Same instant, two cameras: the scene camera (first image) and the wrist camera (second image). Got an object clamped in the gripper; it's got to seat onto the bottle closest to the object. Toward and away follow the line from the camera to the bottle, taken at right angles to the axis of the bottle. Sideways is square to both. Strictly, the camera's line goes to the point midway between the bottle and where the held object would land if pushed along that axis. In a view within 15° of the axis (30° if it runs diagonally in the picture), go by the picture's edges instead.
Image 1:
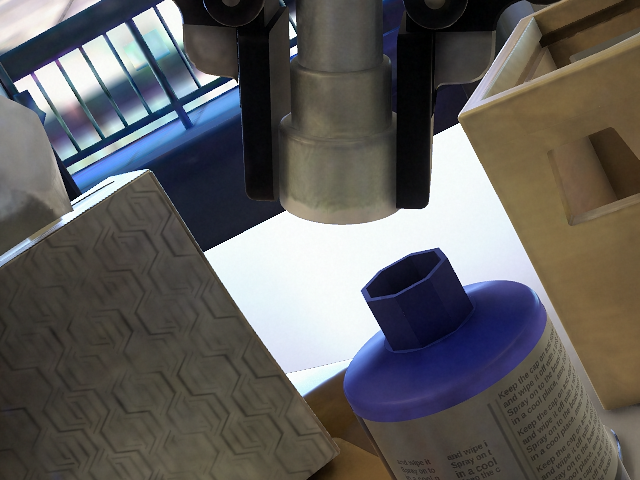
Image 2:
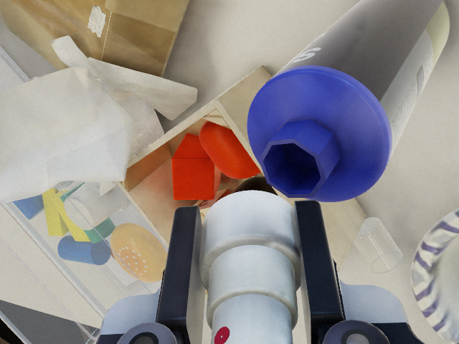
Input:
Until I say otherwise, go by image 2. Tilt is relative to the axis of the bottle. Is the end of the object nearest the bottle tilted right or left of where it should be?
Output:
left
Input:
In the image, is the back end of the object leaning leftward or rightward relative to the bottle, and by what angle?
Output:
Rightward, 25°
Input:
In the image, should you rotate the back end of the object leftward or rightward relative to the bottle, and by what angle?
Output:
Leftward, 25°
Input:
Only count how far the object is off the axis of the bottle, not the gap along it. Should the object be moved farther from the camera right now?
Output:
No
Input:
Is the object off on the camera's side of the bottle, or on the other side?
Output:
the other side
